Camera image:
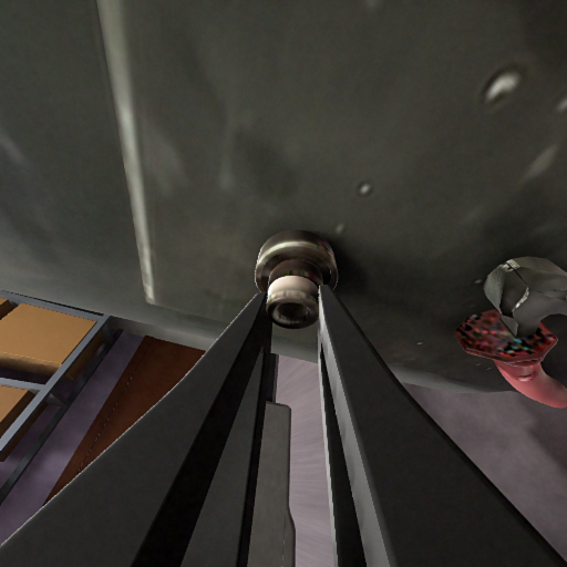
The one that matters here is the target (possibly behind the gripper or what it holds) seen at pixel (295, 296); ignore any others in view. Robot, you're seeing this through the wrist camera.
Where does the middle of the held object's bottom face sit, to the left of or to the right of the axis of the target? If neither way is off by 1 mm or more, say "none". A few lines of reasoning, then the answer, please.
Leading end at (293, 292), target at (295, 296)
Gap along the axis ≈ 0.9 mm
Pushed straight on, it lands at (293, 290)
Its miss has a component of 1.7 px to the left
Scale that way ≈ 3.07 px/mm
Offset = 1.7 / 3.07 = 0.6 mm
Final answer: none

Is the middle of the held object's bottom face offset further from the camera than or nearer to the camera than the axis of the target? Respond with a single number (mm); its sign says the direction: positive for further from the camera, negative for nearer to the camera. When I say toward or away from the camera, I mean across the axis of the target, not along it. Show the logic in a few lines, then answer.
Leading end at (293, 292), target at (295, 296)
Gap along the axis ≈ 0.9 mm
Pushed straight on, it lands at (293, 290)
Its miss has a component of 6.1 px nearer to the camera
Scale that way ≈ 2.07 px/mm
Offset = 6.1 / 2.07 = 2.9 mm
Final answer: -2.9

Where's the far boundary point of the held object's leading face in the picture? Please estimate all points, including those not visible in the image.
(293, 308)

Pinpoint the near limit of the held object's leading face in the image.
(294, 273)

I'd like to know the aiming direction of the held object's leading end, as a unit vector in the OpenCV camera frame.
[0.07, -0.70, 0.71]

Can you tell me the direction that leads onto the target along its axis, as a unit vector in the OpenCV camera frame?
[0.06, -0.71, 0.71]

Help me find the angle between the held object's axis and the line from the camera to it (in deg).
47

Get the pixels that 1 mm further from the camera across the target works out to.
2.0

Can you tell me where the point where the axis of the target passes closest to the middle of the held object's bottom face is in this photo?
(295, 298)

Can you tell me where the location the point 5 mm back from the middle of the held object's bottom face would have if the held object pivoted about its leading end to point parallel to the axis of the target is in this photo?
(293, 304)
